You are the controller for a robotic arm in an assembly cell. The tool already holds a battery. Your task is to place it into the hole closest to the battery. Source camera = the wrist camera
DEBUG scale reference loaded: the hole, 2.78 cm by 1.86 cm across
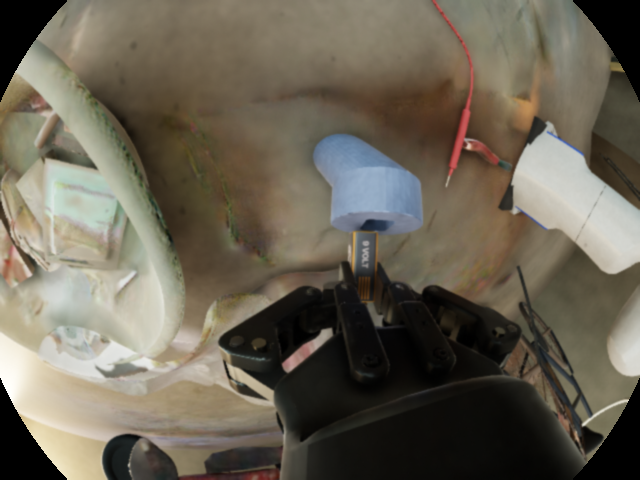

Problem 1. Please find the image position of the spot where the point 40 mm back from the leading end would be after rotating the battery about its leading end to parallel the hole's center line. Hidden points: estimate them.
(360, 292)
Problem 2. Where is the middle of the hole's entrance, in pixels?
(376, 225)
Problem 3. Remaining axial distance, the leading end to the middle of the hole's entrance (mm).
2.9 mm
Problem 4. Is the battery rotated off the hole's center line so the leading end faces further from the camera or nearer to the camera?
Nearer
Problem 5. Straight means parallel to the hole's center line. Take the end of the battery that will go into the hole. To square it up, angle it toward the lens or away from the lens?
Away from the lens
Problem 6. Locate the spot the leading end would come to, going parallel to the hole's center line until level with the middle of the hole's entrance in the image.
(362, 228)
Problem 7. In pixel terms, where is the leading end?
(362, 232)
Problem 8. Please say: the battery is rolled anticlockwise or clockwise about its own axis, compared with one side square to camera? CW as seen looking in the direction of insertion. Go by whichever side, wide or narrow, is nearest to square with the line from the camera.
Clockwise
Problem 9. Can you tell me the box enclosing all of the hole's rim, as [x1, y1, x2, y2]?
[359, 218, 397, 231]
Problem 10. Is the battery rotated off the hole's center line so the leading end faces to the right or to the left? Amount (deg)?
0 degrees
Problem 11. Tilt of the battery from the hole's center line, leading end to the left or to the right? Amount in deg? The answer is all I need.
0 degrees
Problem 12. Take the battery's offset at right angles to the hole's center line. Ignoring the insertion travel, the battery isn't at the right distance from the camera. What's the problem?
It's too far from the camera.
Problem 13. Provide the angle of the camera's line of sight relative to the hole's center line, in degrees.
76 degrees
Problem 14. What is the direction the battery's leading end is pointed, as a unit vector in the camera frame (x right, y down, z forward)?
[0.04, -1.00, 0.04]
